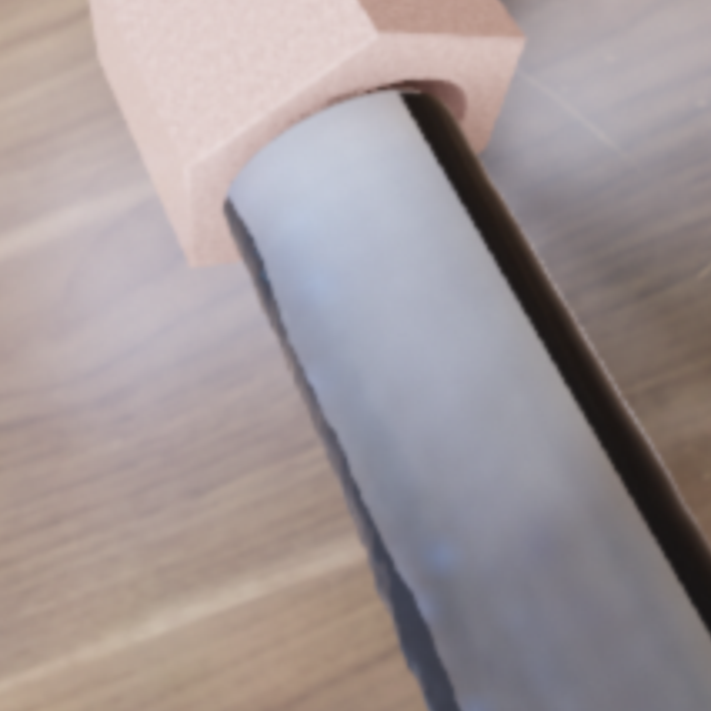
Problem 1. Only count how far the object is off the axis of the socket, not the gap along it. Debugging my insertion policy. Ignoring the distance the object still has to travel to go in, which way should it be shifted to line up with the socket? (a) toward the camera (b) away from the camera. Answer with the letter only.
b
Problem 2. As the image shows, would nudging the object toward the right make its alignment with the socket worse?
No
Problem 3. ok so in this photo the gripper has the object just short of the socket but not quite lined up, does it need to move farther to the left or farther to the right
farther to the right
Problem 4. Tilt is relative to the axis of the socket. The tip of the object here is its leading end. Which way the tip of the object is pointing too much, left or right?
It points too much to the right.
